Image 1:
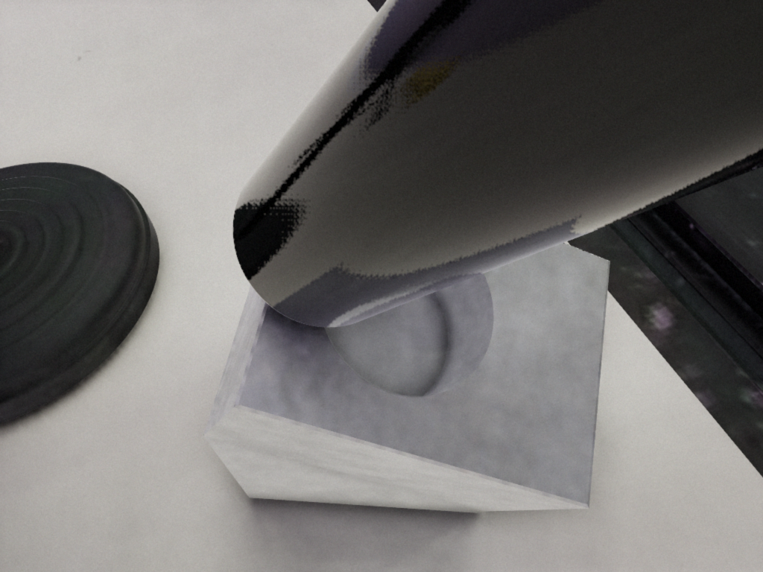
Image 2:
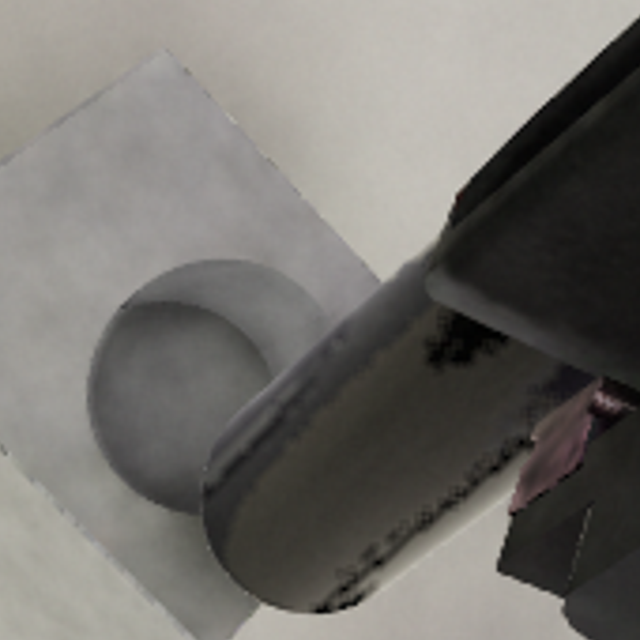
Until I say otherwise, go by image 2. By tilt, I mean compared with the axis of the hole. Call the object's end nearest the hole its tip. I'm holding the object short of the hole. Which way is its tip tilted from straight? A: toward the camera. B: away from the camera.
A
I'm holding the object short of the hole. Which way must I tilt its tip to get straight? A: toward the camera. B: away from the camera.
B
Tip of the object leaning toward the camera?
Yes
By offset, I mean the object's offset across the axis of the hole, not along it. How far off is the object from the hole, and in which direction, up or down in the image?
22.7 mm down
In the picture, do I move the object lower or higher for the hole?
Move it higher in the picture.
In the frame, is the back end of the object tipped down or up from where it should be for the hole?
up
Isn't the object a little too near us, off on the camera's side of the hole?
No
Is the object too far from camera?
Yes
